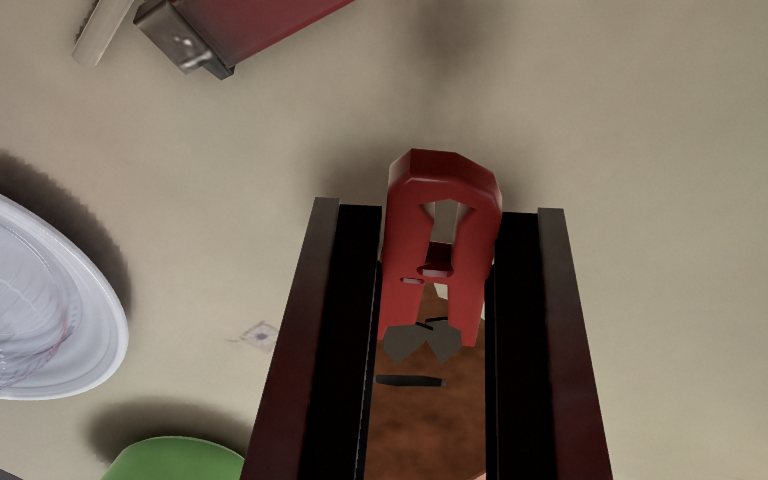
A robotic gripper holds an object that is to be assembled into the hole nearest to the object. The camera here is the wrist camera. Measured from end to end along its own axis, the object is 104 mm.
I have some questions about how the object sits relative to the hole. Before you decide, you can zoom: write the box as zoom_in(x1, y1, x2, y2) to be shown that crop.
zoom_in(290, 140, 620, 470)
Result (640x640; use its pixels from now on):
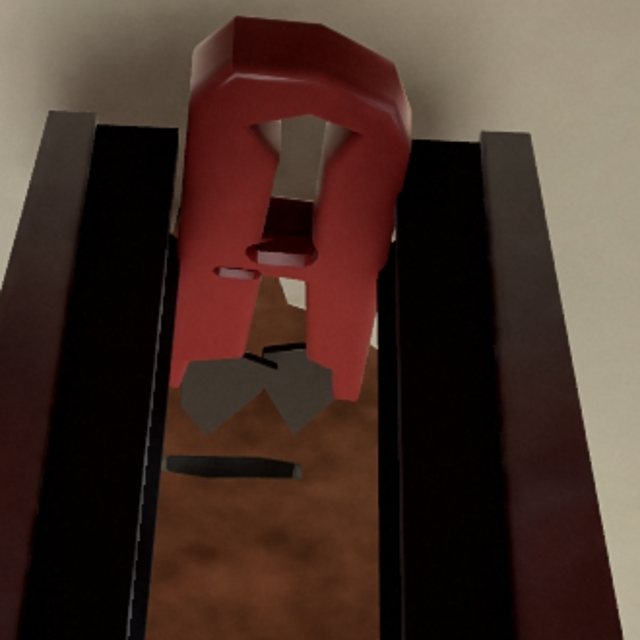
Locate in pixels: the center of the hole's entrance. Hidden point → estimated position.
[231, 467]
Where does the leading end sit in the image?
[249, 433]
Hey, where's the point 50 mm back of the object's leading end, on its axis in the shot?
[272, 308]
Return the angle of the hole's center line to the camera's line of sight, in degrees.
33.1°
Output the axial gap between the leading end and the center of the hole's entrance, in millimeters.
18 mm
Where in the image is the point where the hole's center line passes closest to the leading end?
[241, 399]
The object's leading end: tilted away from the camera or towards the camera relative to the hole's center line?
Away
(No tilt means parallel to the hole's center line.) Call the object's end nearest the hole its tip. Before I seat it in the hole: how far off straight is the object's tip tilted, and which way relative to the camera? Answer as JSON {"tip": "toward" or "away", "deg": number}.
{"tip": "away", "deg": 18.8}
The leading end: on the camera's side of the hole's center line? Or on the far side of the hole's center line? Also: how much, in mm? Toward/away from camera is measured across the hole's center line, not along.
Camera's side, 5 mm
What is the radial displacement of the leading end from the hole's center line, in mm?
6 mm
